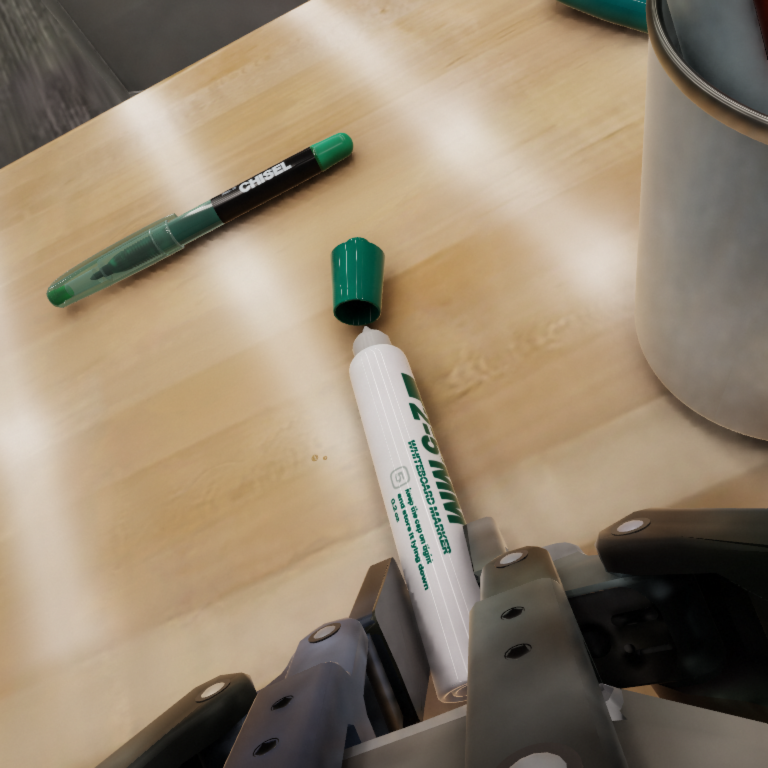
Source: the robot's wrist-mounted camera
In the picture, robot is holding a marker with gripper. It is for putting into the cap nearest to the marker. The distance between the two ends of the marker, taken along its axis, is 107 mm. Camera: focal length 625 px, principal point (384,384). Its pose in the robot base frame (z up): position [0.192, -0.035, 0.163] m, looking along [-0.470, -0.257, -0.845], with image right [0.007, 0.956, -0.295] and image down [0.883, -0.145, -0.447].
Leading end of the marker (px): (365,327)
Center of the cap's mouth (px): (357,312)
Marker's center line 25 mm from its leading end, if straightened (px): (365,399)
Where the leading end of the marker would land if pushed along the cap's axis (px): (365,313)

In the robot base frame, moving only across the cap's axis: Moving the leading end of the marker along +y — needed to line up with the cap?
No

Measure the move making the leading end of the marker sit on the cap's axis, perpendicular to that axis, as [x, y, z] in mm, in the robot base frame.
[0.0, -2.5, 1.2]

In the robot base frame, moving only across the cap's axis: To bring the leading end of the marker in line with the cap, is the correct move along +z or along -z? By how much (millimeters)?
1.2 mm +z

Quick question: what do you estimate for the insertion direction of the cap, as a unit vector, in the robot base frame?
[-1.00, 0.00, 0.00]

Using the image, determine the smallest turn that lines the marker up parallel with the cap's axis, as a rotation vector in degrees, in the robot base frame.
[0, 7, -16]

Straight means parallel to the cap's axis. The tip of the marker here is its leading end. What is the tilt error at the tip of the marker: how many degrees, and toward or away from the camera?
12.1° away from the camera

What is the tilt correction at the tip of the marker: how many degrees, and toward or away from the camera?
12.1° toward the camera

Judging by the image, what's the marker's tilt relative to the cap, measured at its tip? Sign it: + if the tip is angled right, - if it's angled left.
-12.8°

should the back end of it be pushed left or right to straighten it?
left
